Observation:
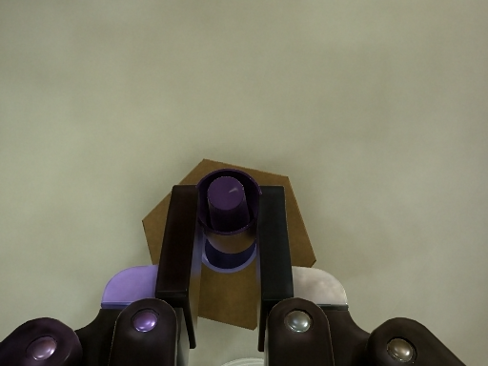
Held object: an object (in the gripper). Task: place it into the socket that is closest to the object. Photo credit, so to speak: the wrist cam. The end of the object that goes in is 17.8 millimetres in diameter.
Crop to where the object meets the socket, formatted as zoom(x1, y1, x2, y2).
zoom(180, 150, 310, 280)
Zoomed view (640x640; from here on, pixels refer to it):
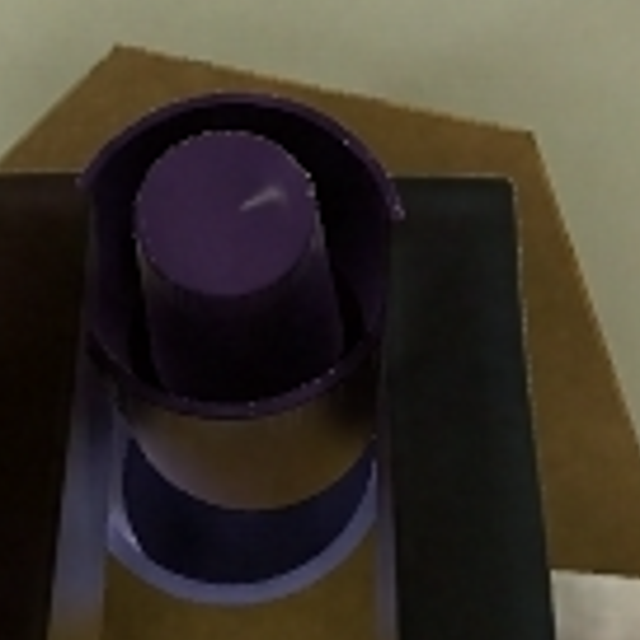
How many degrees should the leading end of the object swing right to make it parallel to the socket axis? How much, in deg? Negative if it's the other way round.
1.0
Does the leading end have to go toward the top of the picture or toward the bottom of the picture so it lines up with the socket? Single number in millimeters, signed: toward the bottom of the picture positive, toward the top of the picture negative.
0.9
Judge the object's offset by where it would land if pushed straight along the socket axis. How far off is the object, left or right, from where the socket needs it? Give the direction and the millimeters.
2.6 mm right
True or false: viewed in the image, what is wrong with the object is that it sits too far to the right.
True
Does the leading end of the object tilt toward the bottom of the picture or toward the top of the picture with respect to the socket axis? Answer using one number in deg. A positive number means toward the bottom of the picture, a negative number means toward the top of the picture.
7.7
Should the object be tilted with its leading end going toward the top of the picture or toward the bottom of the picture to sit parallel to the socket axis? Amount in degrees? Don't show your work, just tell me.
up, 7.7 degrees
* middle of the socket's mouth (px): [232, 441]
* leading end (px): [255, 387]
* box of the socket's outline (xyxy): [90, 303, 375, 585]
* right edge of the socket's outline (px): [375, 440]
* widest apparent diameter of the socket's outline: 287 px
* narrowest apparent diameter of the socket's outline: 279 px
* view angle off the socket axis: 10.4 degrees
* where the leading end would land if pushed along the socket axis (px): [271, 427]
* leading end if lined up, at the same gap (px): [212, 402]
